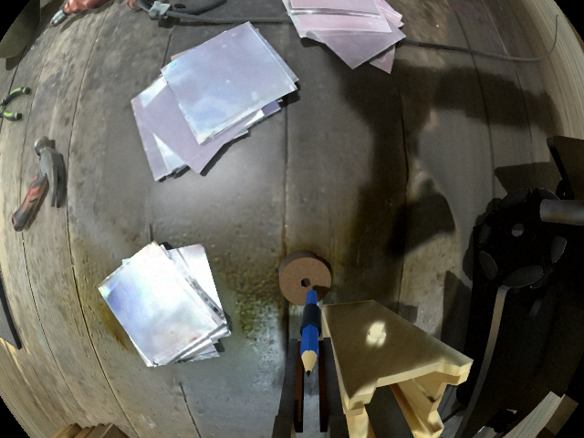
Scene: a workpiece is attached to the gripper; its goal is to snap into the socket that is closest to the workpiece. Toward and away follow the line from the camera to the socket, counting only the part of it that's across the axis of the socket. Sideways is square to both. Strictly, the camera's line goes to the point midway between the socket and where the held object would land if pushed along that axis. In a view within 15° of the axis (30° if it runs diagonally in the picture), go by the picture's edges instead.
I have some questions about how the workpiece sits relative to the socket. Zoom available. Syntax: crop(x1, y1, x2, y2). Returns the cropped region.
crop(250, 240, 350, 340)
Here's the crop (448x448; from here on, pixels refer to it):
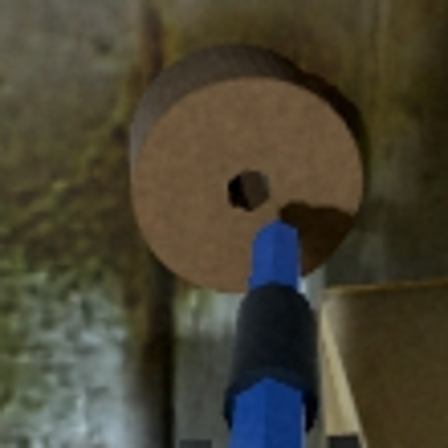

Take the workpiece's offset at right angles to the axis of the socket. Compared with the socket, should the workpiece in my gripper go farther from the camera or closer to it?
It should go closer to the camera.

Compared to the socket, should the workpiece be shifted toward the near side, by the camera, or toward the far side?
Toward the near side, 2.8 mm.

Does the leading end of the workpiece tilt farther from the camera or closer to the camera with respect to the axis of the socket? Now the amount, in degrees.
Farther, 10 deg

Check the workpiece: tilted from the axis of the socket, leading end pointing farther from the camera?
Yes

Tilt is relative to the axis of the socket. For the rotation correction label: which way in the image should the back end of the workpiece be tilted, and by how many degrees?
Right, 6°

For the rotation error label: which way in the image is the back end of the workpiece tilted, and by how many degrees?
Left, 6°
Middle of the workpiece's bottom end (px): (277, 241)
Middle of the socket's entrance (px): (249, 190)
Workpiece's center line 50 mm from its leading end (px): (274, 328)
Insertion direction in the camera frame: [-0.07, -0.07, 0.99]
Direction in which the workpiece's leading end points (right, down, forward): [0.09, 0.05, 0.99]
